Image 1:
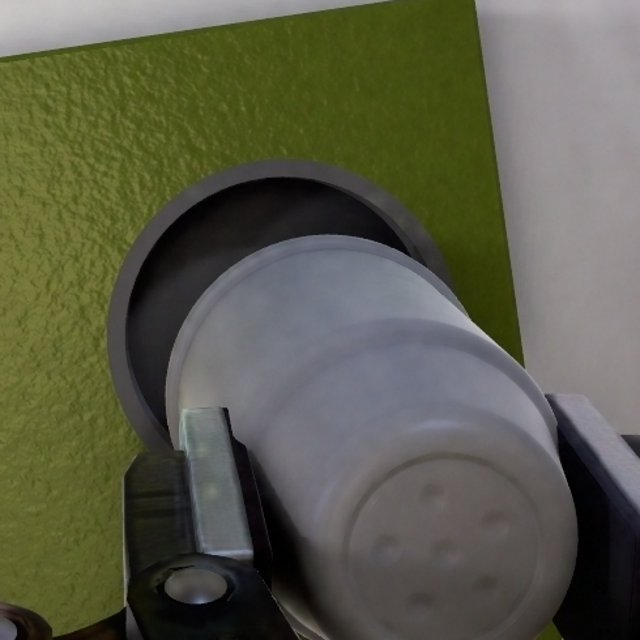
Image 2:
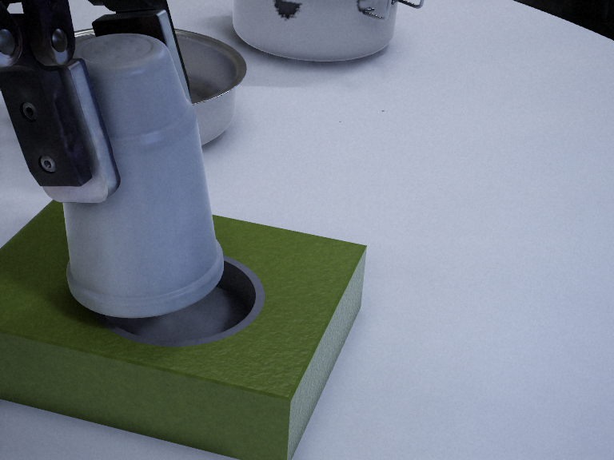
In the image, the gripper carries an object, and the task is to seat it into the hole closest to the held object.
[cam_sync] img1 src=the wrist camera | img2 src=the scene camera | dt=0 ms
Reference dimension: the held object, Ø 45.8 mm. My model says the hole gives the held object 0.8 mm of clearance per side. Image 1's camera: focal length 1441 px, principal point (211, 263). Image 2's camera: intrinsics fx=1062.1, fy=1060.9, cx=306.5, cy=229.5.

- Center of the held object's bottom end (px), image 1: (323, 391)
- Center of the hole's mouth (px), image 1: (284, 336)
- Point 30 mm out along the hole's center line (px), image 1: (303, 359)
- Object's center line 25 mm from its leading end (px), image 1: (355, 434)
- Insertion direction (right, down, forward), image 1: [-0.03, -0.05, 1.00]
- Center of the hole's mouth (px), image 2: (177, 293)
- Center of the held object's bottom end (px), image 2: (147, 274)
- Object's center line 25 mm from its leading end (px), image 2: (136, 201)
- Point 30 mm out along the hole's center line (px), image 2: (176, 207)
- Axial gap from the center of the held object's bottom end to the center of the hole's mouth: 7.5 mm
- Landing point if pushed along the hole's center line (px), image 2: (147, 295)
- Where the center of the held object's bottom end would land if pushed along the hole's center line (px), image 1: (318, 384)

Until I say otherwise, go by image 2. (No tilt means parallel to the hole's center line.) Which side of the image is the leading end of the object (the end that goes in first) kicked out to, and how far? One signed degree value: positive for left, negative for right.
-6°

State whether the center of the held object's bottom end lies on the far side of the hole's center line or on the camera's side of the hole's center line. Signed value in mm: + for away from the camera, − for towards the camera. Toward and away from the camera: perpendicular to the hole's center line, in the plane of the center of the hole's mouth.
-0.4

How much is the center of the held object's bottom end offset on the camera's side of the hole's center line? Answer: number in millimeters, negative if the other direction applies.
0.4

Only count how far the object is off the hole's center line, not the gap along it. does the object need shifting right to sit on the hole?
yes

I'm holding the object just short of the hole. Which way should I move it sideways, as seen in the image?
Right.
